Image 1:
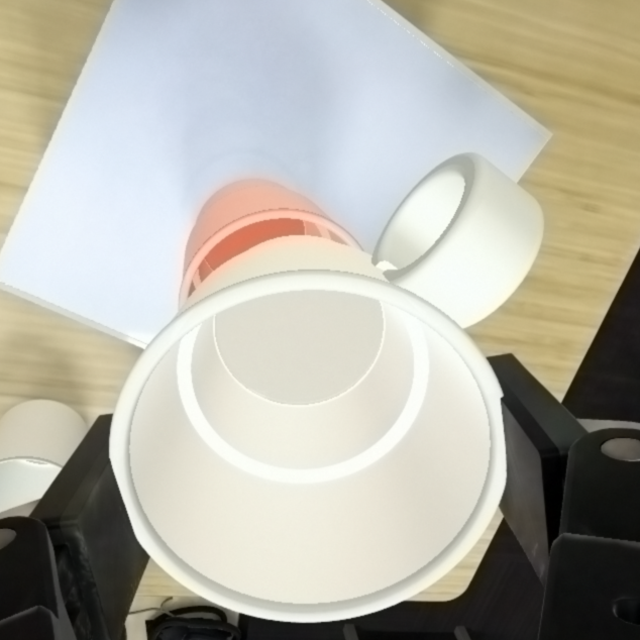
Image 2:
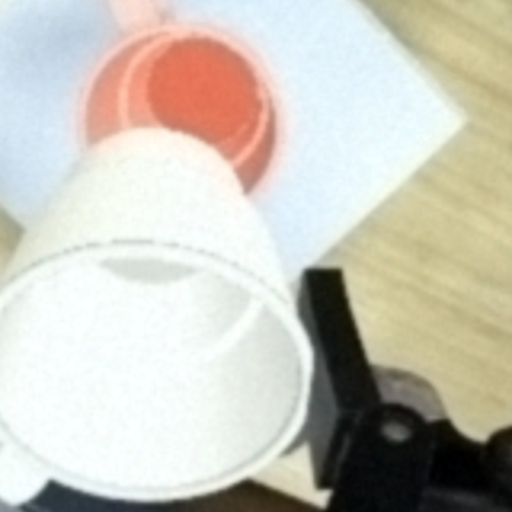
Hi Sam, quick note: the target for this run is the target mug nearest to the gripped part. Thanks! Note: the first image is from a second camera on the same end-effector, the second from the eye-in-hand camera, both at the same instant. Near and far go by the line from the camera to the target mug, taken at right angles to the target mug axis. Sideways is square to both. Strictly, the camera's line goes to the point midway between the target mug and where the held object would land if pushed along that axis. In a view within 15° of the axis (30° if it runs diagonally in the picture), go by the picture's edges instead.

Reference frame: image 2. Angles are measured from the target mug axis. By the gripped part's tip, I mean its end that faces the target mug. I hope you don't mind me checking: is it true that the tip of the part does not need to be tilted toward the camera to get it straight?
Yes
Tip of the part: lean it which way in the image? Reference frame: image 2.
Right
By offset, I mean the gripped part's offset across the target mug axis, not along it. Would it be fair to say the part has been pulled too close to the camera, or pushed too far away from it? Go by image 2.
pushed
